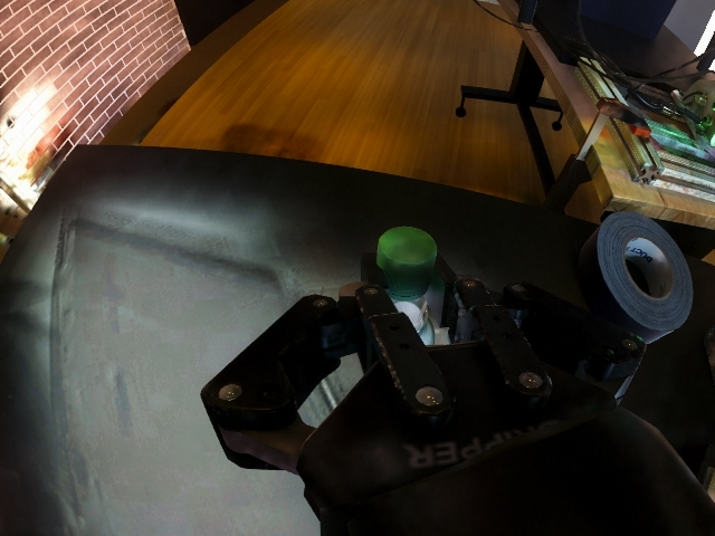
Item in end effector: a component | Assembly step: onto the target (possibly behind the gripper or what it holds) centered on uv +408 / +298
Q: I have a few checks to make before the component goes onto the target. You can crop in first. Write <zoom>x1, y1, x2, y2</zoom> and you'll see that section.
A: <zoom>350, 220, 470, 340</zoom>
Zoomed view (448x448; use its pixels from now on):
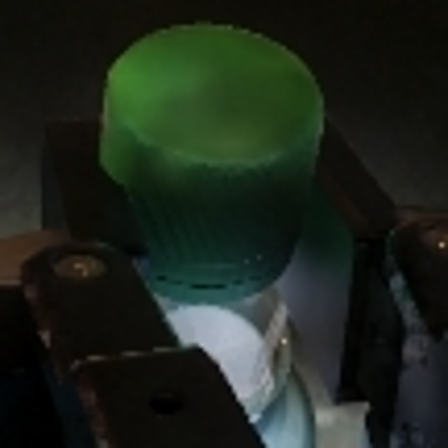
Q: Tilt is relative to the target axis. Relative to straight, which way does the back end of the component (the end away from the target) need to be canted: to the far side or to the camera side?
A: Camera side
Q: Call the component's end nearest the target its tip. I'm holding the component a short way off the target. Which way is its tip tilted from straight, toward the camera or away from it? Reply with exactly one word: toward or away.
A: toward
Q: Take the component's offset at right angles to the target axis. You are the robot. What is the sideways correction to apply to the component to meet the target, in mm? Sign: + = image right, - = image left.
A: +4 mm
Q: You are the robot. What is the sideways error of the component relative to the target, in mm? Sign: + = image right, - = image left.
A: -4 mm
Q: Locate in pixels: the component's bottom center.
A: x=197, y=228
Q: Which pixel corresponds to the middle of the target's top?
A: x=218, y=292
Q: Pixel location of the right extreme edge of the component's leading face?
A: x=295, y=245
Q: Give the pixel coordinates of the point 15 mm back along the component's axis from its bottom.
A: x=209, y=140
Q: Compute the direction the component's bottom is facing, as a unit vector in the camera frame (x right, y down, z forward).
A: [0.00, 0.70, 0.72]
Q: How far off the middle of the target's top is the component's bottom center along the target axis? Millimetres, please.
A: 19 mm
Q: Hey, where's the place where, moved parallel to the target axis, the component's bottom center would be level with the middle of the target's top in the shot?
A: x=187, y=289
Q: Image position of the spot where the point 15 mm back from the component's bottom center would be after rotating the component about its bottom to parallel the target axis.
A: x=206, y=170
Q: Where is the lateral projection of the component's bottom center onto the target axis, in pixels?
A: x=231, y=231
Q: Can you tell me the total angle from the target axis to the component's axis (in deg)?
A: 16.7
